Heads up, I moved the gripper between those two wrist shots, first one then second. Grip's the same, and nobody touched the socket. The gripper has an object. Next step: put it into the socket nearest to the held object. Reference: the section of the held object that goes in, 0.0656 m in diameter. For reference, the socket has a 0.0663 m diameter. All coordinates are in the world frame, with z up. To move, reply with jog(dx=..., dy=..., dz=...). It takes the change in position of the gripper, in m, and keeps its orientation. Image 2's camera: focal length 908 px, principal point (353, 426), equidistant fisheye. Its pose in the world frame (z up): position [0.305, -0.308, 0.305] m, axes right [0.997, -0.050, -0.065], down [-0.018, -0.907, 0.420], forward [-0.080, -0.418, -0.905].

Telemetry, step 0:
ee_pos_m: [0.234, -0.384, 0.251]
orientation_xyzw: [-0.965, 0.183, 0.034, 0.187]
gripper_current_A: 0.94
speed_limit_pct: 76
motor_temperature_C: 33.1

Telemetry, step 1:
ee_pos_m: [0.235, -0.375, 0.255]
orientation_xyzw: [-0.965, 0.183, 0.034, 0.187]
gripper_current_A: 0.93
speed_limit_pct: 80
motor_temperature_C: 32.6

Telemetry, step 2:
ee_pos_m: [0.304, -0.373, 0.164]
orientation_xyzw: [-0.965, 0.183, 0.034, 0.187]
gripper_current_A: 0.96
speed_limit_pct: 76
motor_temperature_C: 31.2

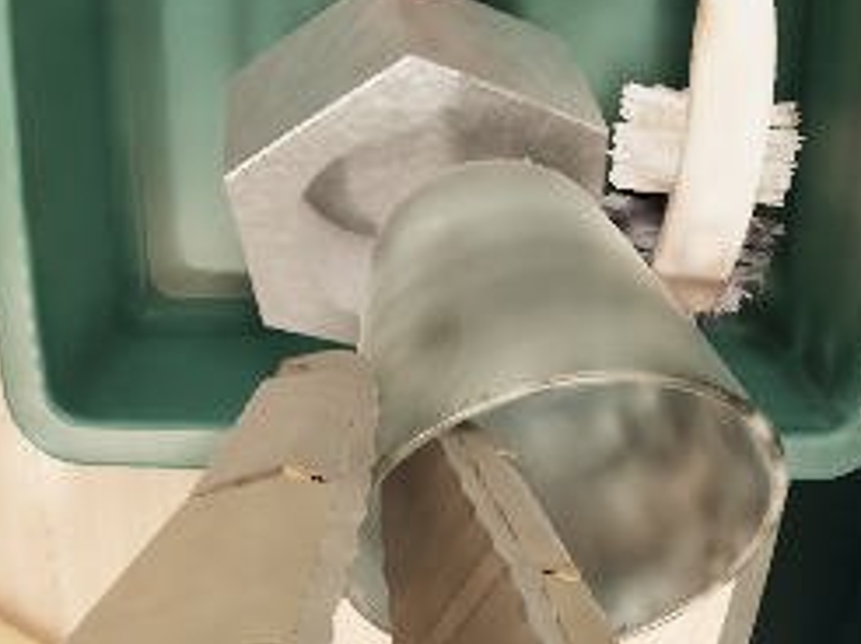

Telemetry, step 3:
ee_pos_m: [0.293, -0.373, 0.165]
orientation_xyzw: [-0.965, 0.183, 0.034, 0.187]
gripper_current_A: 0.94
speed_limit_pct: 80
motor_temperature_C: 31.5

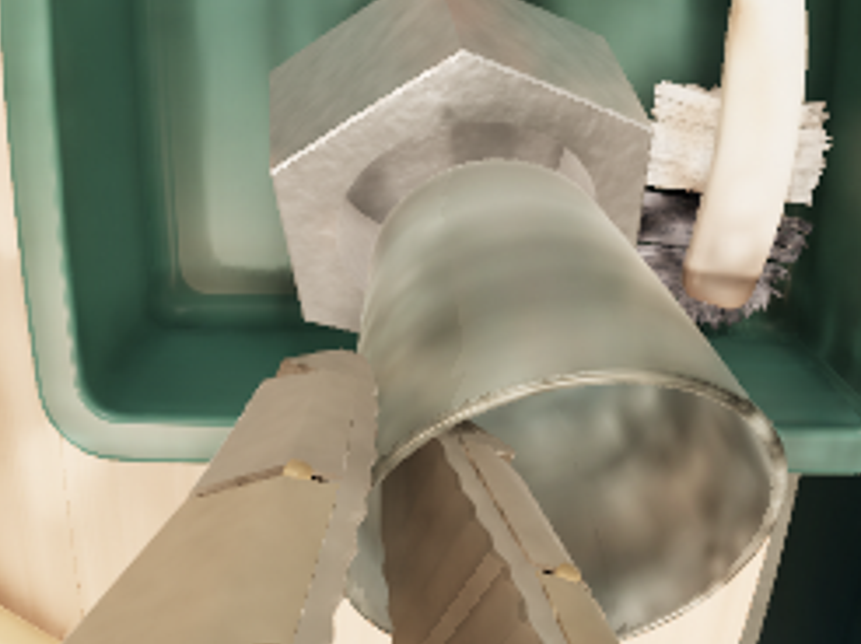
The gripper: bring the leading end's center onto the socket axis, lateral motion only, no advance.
jog(dx=-0.002, dy=-0.006, dz=-0.003)
